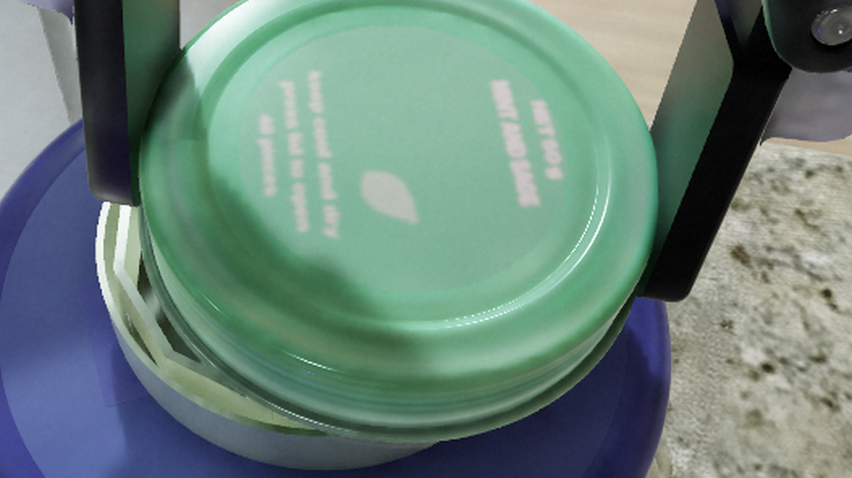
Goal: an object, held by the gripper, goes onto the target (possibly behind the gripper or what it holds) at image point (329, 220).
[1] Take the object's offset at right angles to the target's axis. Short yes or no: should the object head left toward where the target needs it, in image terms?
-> Yes

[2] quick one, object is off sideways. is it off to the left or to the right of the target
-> to the right

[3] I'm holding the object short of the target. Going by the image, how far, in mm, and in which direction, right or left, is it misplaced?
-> 9.4 mm, right

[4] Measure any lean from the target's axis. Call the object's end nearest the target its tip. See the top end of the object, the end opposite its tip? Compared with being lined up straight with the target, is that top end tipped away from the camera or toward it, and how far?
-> Toward the camera, 4 degrees.

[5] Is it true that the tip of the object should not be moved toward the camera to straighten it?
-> No
